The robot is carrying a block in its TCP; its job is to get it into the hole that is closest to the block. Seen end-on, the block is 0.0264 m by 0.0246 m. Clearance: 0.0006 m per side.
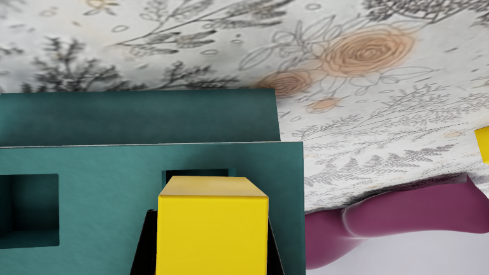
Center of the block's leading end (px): (208, 210)
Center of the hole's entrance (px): (199, 203)
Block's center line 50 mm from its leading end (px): (213, 247)
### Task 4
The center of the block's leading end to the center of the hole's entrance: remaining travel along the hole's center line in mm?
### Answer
Hard to tell when looking along the axis: probably 0 to 11 mm. A side view would settle it.
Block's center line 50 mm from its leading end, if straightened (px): (219, 246)
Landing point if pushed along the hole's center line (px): (207, 207)
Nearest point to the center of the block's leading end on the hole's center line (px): (200, 206)
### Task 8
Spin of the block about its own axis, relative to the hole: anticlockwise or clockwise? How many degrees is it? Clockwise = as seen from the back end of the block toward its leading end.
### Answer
Clockwise, 2.7°
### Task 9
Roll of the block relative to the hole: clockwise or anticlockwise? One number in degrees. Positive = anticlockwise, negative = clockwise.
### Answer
-2.7
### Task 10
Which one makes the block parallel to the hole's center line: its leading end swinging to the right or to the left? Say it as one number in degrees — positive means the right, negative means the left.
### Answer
-1.6
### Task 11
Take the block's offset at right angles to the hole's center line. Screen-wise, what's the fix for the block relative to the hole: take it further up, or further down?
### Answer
Take it further up on the screen.
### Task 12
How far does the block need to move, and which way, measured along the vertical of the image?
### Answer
1 mm toward the top
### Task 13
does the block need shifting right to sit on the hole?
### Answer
no
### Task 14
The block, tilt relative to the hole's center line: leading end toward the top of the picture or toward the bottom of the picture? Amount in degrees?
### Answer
Up, 0.3°
